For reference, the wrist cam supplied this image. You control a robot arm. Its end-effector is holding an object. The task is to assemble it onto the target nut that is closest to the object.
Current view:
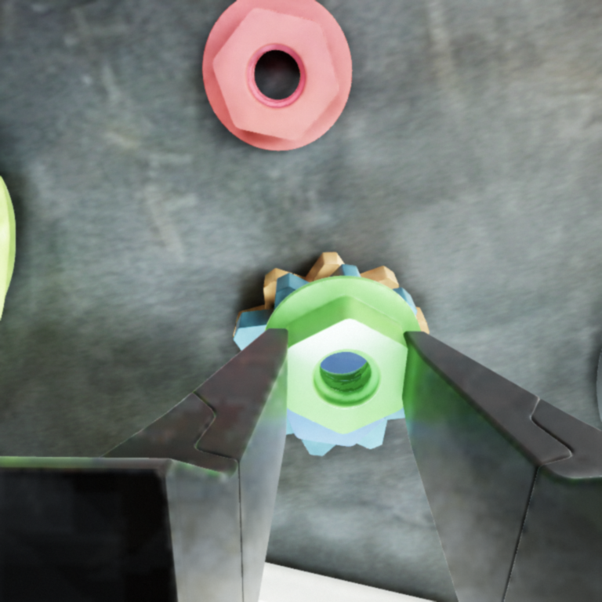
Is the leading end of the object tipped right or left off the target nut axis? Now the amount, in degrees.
0 deg
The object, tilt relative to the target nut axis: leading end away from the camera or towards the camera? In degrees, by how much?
0 deg
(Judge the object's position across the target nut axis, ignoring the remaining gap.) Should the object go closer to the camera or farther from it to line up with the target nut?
Farther
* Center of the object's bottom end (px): [341, 347]
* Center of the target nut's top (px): [335, 402]
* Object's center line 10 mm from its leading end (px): [345, 373]
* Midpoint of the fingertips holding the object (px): [336, 354]
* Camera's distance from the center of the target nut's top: 12.9 cm
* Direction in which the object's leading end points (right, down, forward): [-0.01, -0.43, 0.90]
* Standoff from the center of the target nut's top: 2.7 mm
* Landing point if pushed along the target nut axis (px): [340, 341]
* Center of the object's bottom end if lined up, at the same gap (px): [336, 409]
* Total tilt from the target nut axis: 0 deg
